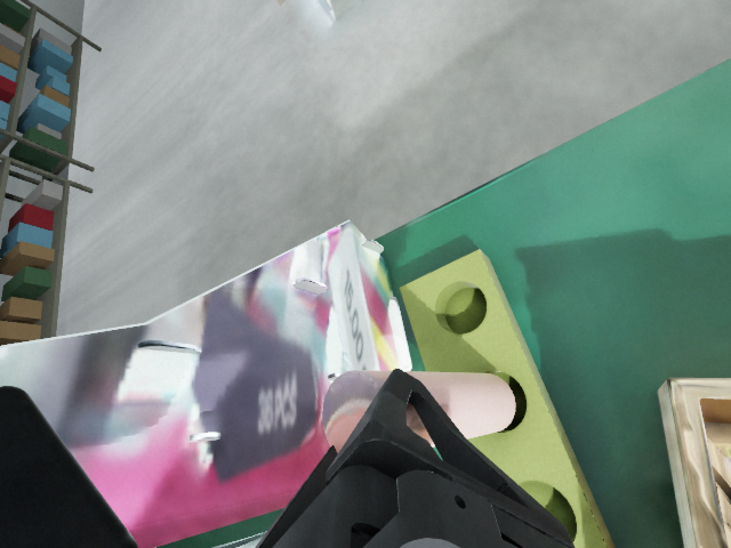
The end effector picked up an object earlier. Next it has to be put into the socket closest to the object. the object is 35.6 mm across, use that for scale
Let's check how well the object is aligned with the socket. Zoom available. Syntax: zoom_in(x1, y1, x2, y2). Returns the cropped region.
zoom_in(360, 300, 530, 470)
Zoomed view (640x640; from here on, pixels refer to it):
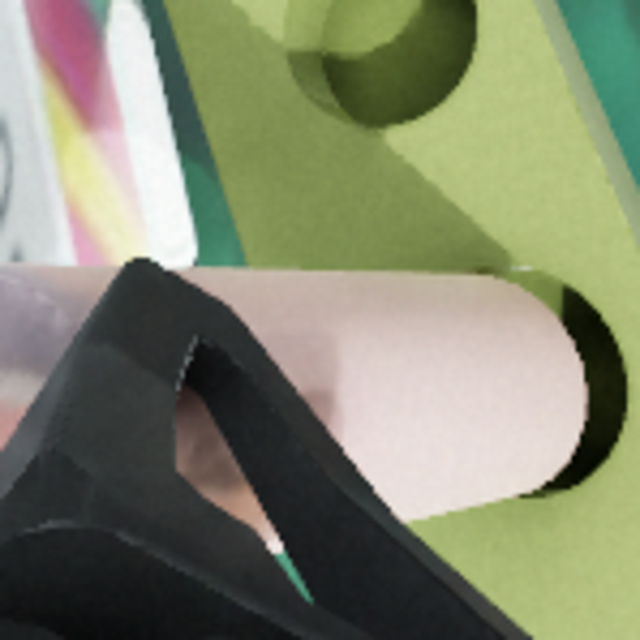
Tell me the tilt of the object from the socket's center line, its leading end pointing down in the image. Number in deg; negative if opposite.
-0.9
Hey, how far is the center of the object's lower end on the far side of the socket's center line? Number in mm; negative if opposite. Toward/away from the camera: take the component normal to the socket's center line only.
3.2
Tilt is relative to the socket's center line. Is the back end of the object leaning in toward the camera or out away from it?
away
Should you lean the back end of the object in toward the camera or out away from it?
toward
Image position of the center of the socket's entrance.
[510, 379]
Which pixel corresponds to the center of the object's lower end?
[483, 383]
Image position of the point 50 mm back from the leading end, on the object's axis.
[336, 398]
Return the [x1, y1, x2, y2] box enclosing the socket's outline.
[401, 265, 628, 498]
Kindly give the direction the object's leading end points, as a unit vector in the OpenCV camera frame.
[0.65, 0.19, 0.74]
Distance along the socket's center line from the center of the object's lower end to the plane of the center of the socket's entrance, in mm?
Hard to tell from nearly end-on: probably 0 to 25 mm. A look from the side would settle it.
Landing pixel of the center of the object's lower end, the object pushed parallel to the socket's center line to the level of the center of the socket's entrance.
[492, 383]
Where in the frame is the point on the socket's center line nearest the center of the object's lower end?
[502, 379]
